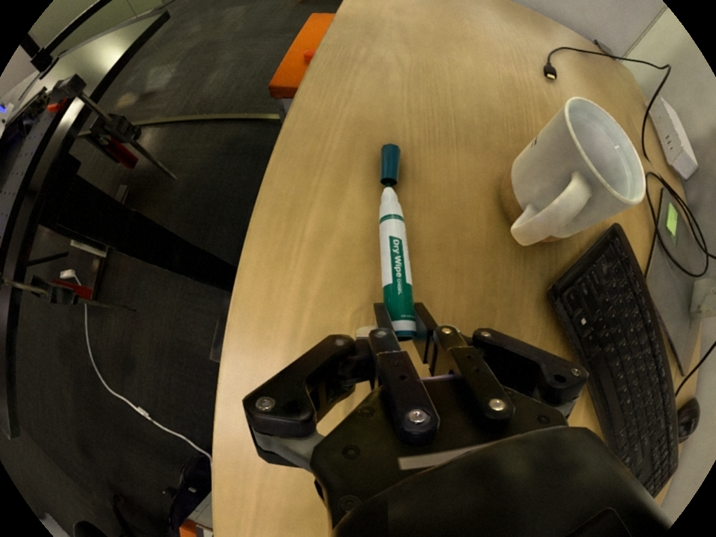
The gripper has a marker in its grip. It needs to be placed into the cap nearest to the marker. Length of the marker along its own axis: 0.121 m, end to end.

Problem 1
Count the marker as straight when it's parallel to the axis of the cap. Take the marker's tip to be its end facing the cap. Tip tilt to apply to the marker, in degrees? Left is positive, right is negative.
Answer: -7°

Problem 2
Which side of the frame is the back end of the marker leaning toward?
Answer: Right

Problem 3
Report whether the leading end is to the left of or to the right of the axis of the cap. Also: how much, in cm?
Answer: Left, 0.09 cm

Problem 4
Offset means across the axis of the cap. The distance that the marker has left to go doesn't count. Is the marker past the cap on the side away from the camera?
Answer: No

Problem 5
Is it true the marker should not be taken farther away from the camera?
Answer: No

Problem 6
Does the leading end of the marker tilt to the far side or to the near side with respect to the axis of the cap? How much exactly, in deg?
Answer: Far side, 14°

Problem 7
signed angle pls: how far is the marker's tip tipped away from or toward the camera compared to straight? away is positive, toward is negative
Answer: +14°

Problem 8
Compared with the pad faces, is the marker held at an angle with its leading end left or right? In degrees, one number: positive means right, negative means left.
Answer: 1
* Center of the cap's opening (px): [388, 182]
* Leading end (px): [387, 183]
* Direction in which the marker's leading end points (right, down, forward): [-0.01, -0.90, 0.45]
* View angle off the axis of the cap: 59°
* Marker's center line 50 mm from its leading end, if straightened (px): [383, 243]
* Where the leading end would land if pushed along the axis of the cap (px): [388, 175]
